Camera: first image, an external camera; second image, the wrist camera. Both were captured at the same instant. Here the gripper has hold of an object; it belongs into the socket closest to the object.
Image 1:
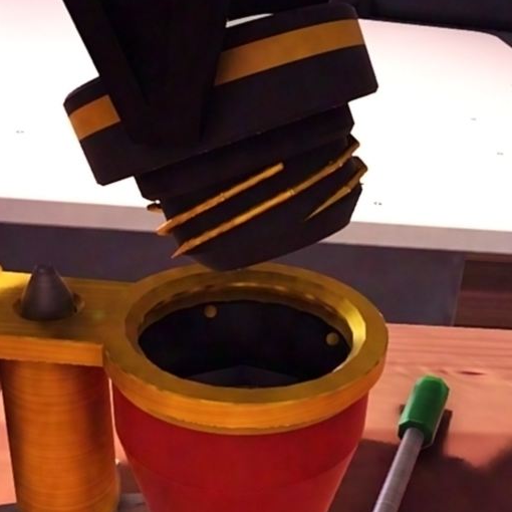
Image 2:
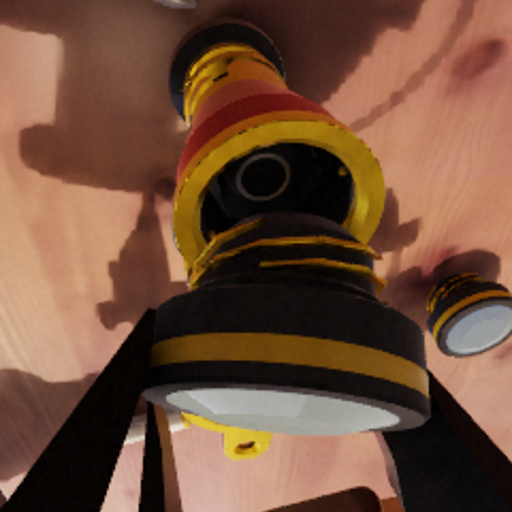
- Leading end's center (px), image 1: (281, 244)
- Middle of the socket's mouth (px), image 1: (248, 321)
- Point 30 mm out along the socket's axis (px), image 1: (253, 170)
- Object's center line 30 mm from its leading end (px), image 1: (221, 83)
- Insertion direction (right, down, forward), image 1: [-0.11, 0.86, 0.49]
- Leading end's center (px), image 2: (289, 243)
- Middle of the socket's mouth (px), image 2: (281, 220)
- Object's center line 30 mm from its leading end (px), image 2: (281, 384)
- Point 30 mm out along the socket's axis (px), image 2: (316, 308)
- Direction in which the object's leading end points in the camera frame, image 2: [0.10, -0.88, 0.46]
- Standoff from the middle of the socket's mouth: 0.0154 m
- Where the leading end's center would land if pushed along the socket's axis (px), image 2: (274, 203)
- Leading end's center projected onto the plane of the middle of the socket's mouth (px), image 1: (277, 317)
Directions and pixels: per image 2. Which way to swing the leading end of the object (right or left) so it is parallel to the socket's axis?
Left
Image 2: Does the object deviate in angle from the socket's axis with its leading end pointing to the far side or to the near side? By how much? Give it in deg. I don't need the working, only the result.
Near side, 18 degrees
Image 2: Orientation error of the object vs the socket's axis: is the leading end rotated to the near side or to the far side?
Near side
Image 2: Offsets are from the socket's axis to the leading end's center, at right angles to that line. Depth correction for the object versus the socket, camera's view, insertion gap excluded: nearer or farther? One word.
farther
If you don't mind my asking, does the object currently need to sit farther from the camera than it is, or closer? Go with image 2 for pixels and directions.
farther
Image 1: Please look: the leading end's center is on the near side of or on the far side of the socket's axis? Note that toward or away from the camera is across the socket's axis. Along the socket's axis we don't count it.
Far side
